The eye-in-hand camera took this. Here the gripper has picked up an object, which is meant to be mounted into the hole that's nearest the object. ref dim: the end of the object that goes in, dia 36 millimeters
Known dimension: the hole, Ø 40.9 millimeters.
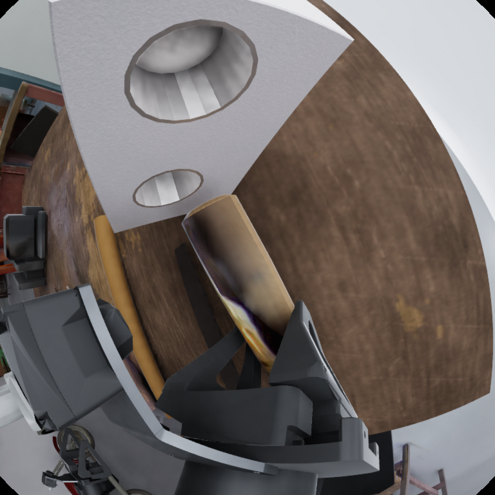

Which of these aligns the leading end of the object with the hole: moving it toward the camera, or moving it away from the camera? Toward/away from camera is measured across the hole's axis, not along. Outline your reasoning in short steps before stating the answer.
Leading end at (206, 205), hole at (168, 190)
Gap along the axis ≈ 18.3 mm
Pushed straight in, it lands at (197, 178)
Its miss has a component of 2.4 px toward the camera
Scale that way ≈ 0.74 px/mm
Offset = 2.4 / 0.74 = 3.2 mm
So: away
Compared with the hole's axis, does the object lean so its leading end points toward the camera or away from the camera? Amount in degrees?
toward, 11°
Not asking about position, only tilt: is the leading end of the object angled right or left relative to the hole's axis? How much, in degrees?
left, 9°
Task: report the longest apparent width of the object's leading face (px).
53 px
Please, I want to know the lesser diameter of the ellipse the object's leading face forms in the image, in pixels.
7 px
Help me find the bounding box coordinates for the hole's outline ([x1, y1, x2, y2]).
[135, 170, 200, 206]
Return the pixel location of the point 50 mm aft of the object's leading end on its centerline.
(247, 281)
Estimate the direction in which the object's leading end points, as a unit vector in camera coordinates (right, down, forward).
[-0.46, -0.88, -0.11]
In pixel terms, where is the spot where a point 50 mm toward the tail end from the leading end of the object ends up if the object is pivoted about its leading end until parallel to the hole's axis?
(236, 289)
